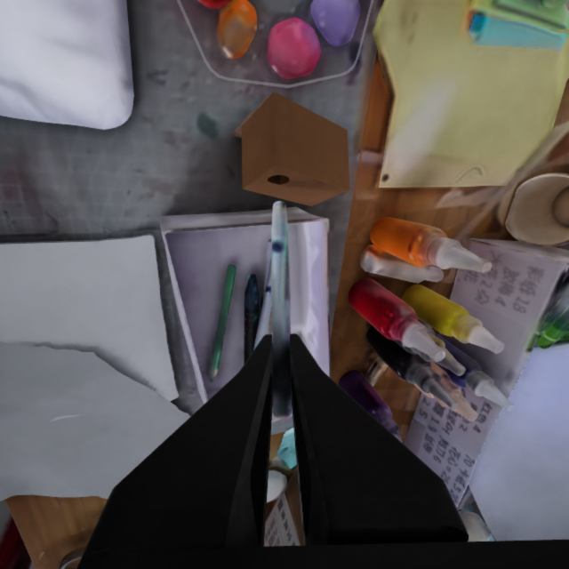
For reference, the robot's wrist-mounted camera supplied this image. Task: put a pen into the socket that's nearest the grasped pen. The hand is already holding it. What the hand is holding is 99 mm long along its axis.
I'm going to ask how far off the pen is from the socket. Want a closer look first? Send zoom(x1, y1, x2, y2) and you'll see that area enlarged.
zoom(200, 150, 320, 270)
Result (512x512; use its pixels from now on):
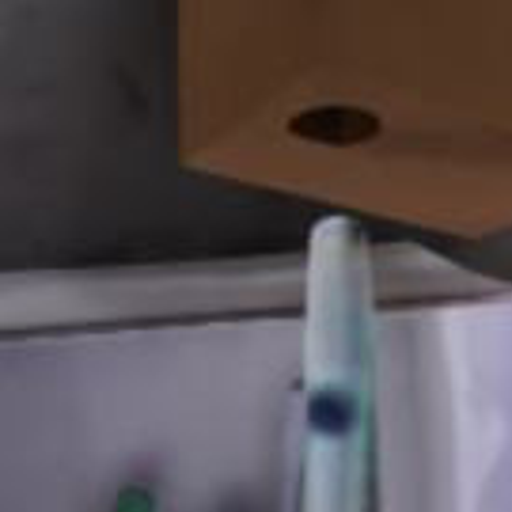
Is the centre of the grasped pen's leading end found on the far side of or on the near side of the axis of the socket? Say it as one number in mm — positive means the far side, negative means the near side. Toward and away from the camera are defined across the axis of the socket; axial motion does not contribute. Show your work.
Leading end at (338, 225), socket at (334, 127)
Gap along the axis ≈ 12.0 mm
Pushed straight in, it lands at (335, 126)
Its miss has a component of 0.8 px to the near side
Scale that way ≈ 3.67 px/mm
Offset = 0.8 / 3.67 = 0.2 mm
So: -0.2
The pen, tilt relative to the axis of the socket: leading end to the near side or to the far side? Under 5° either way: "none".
far side
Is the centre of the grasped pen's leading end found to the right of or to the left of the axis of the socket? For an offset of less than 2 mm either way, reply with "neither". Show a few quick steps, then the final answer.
Leading end at (338, 225), socket at (334, 127)
Gap along the axis ≈ 12.0 mm
Pushed straight in, it lands at (335, 126)
Its miss has a component of 0.8 px right
Scale that way ≈ 8.41 px/mm
Offset = 0.8 / 8.41 = 0.1 mm
So: neither
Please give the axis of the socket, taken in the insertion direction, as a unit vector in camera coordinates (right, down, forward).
[-0.03, -1.00, 0.07]
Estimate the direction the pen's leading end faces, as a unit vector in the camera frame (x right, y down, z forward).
[-0.02, -0.95, 0.31]
